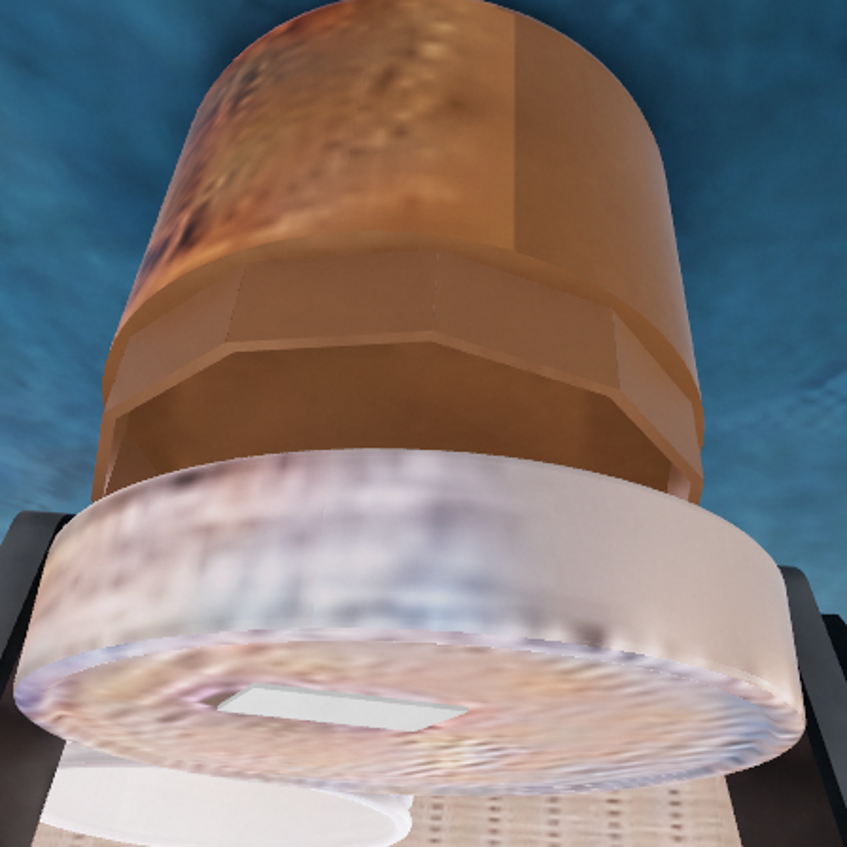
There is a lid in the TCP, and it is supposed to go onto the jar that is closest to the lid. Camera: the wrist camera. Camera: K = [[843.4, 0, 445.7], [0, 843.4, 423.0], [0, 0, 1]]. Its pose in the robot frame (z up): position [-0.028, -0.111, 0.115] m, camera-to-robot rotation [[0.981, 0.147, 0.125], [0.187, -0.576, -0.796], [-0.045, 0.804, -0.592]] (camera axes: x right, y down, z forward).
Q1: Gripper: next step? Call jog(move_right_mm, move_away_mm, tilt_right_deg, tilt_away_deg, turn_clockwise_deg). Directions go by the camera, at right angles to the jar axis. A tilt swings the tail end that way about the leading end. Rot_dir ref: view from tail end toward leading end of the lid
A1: jog(-3.3, -0.6, -1, -5, 0)

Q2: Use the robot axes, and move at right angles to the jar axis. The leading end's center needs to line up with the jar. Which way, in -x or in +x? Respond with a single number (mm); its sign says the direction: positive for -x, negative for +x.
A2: +3.4

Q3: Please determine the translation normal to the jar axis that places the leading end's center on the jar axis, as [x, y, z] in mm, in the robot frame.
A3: [-3.4, 0.2, 0.0]

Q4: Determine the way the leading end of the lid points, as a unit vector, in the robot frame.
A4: [-0.03, 0.09, -1.00]
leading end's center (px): (418, 615)
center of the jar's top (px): (397, 532)
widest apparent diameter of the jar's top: 608 px
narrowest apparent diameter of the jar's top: 315 px
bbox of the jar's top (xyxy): [92, 329, 699, 644]
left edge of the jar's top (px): (95, 509)
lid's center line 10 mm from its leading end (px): (413, 699)
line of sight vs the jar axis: 61°
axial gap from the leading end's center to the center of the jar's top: 10.9 mm
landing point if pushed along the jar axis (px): (423, 536)
